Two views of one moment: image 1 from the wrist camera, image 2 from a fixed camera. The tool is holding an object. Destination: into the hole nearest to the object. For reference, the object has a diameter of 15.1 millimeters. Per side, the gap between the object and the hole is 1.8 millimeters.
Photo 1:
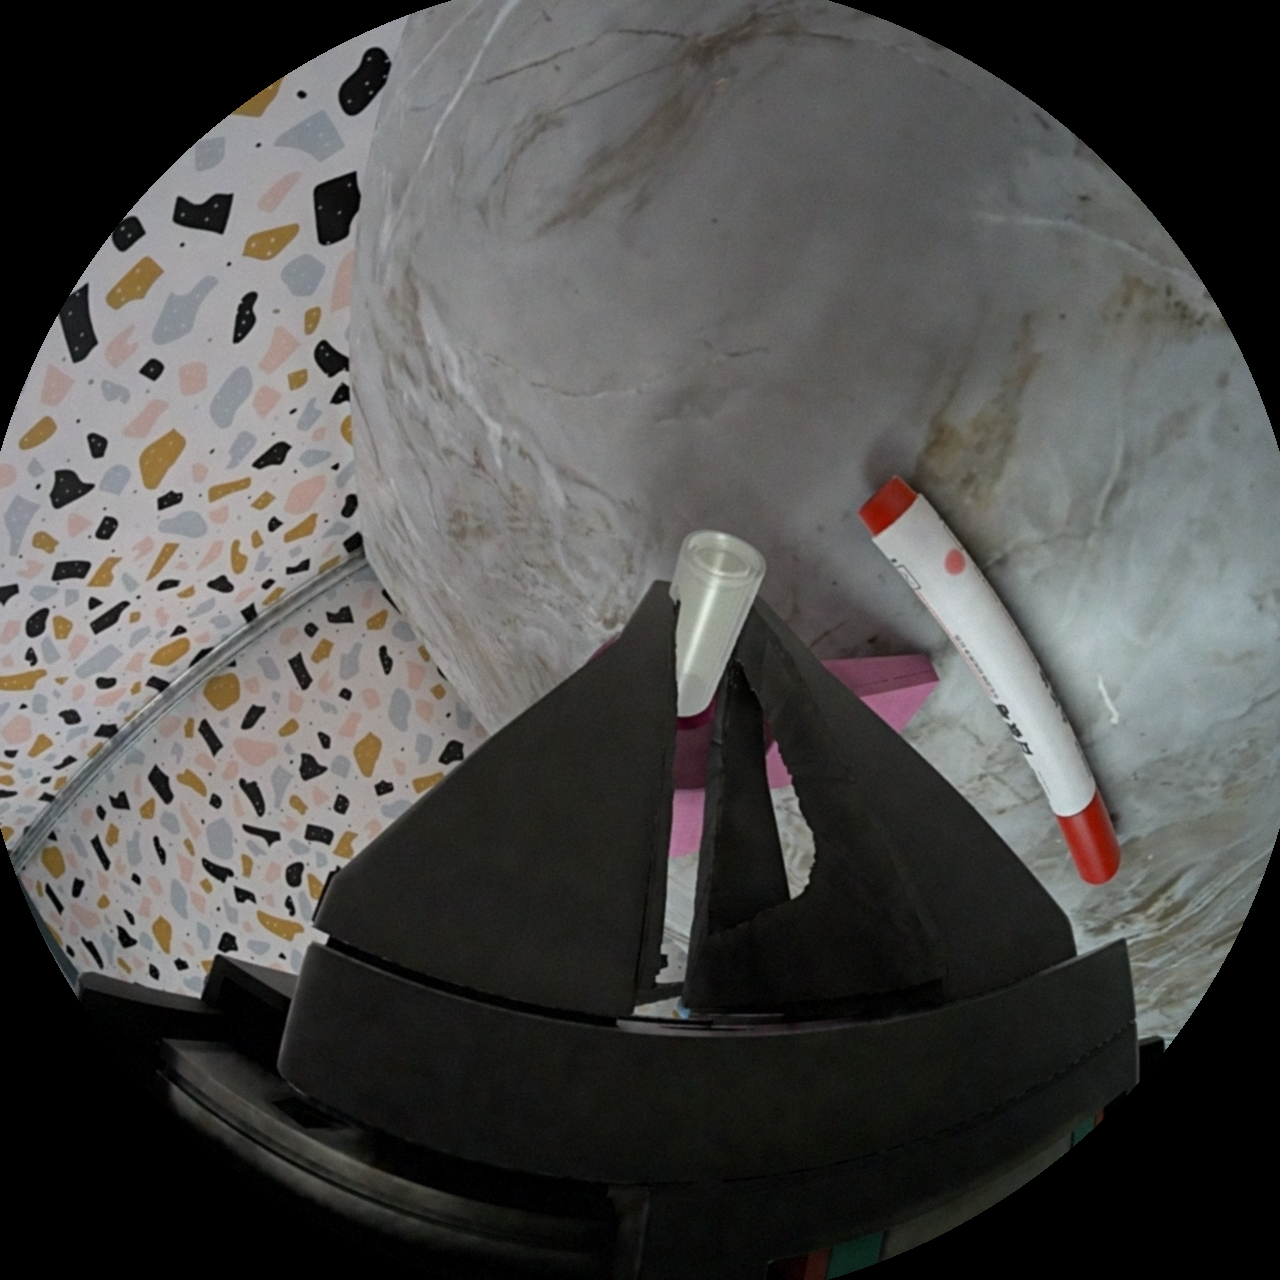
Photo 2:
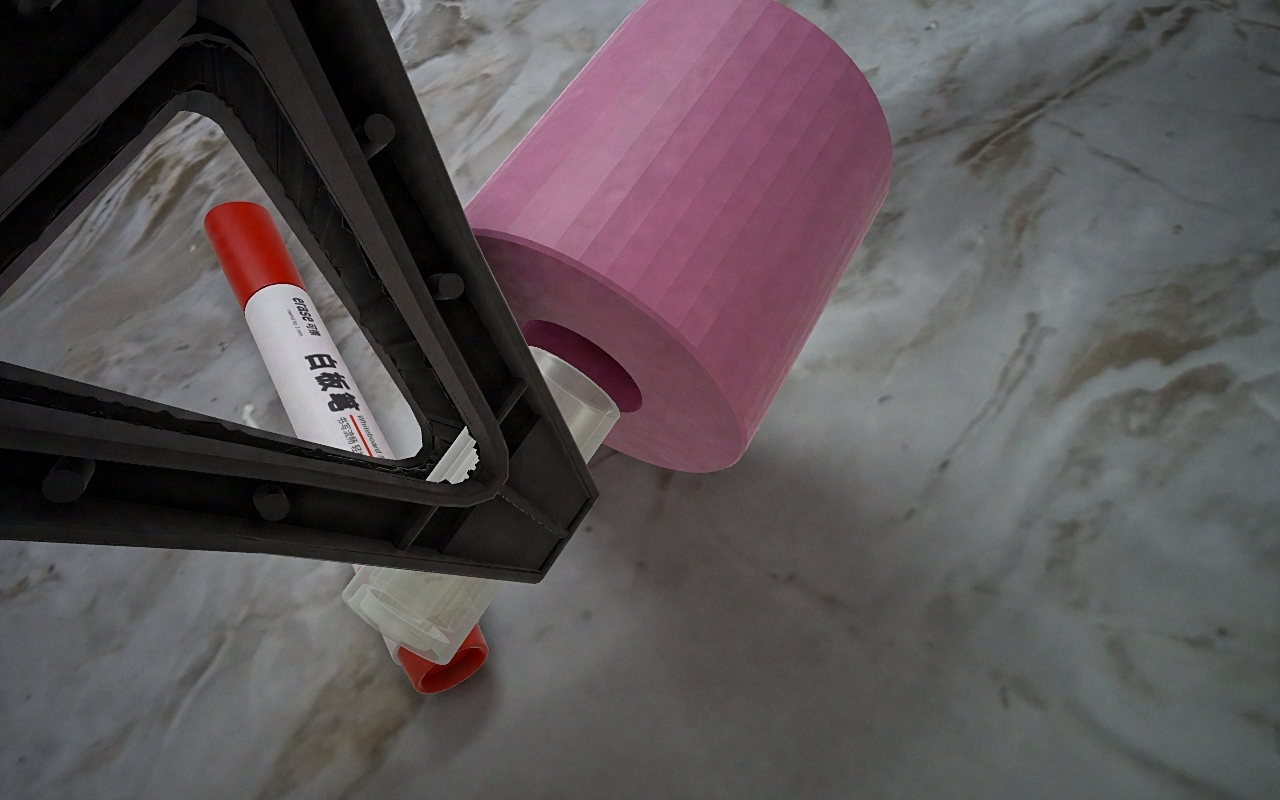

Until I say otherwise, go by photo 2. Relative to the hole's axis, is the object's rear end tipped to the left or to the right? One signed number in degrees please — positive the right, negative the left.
-1
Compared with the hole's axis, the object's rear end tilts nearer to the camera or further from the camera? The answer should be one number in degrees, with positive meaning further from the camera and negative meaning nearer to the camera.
7
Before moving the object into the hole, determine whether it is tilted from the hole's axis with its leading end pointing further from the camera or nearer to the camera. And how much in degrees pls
7° nearer
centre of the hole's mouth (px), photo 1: [679, 695]
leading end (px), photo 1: [678, 688]
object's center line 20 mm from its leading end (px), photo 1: [700, 623]
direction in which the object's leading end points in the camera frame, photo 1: [-0.15, 0.69, 0.71]
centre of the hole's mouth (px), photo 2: [580, 368]
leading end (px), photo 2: [572, 382]
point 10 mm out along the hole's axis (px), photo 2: [537, 429]
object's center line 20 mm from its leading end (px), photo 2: [478, 511]
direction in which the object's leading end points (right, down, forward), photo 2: [0.55, -0.80, 0.25]
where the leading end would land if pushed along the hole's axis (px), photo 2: [581, 368]
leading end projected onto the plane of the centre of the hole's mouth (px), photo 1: [677, 694]
